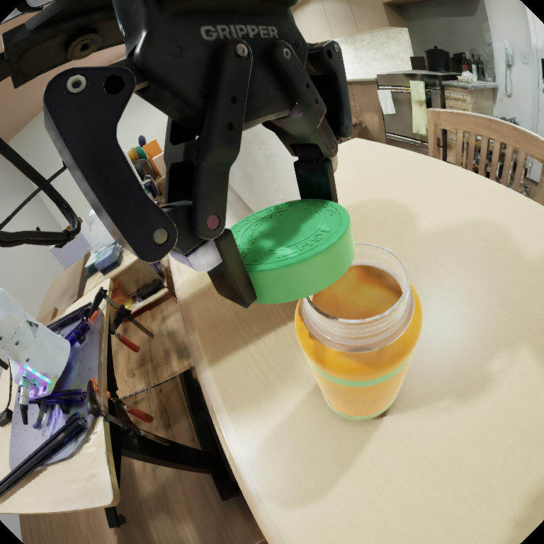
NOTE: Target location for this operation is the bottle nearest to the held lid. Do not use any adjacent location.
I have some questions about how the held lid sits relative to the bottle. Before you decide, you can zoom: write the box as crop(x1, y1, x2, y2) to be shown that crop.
crop(120, 180, 450, 510)
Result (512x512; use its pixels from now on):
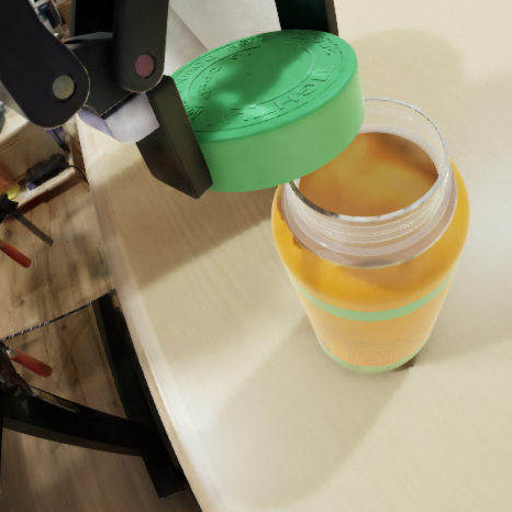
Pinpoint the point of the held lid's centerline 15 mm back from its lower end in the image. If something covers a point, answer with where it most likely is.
[250, 81]
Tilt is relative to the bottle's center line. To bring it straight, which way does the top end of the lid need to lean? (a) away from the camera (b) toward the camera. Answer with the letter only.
b
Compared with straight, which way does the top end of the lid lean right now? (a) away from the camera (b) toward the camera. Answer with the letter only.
a
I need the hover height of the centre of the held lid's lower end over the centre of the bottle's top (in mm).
21 mm
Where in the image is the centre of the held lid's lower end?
[262, 119]
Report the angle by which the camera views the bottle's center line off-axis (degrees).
43°
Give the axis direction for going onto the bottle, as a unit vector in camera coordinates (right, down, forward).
[0.30, 0.69, 0.66]
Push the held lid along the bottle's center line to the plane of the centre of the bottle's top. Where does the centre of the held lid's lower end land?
[276, 159]
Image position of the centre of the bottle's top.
[366, 150]
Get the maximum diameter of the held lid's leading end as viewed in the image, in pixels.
204 px
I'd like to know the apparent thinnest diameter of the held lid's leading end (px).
111 px
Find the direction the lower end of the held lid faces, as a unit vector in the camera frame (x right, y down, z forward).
[0.29, 0.78, 0.55]
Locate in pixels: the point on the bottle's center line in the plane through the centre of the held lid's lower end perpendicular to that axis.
[361, 106]
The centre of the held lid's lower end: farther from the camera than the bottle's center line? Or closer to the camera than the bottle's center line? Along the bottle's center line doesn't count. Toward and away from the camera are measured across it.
Farther
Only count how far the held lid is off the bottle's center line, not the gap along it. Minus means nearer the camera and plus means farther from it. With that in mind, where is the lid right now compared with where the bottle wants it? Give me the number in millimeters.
+5 mm
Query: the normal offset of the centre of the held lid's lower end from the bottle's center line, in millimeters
34 mm
